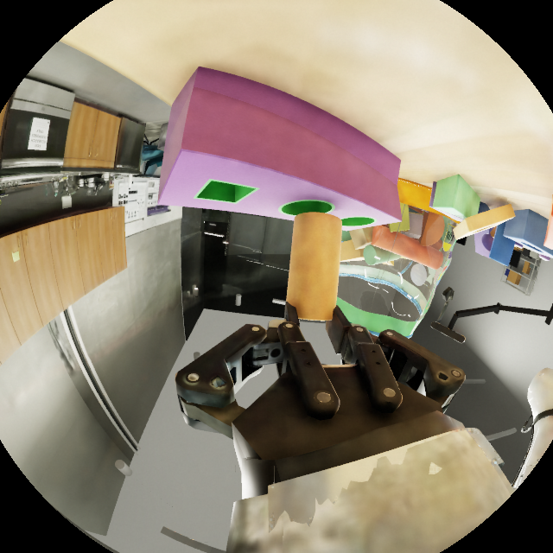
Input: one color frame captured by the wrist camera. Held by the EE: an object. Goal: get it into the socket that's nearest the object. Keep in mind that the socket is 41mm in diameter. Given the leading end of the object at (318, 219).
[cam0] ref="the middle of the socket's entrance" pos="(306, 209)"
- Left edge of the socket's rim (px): (281, 210)
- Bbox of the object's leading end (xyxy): [294, 211, 342, 226]
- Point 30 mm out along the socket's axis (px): (308, 245)
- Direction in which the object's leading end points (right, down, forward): [0.09, -1.00, 0.03]
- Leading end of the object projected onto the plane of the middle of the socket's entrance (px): (317, 207)
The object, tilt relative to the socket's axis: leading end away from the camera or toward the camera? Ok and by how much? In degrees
Away, 3°
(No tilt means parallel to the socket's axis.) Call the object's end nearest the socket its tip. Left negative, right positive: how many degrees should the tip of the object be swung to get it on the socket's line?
-7°
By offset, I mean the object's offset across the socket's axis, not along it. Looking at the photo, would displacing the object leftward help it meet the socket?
Yes
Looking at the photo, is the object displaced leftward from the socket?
No
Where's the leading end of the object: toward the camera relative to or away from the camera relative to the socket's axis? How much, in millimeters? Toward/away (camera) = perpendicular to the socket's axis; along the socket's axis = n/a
Can't tell exactly from this view: probably between 5.0 mm toward and 7.0 mm away. I'd look again from closer, or from another side.
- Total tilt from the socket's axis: 8°
